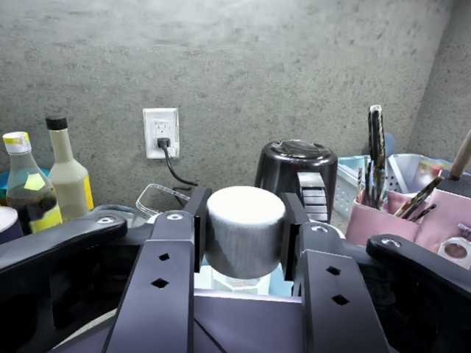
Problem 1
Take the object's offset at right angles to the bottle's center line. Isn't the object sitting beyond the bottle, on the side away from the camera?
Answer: No

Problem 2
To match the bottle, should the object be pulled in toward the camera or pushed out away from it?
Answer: Pushed out

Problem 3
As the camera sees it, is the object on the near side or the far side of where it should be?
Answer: the near side
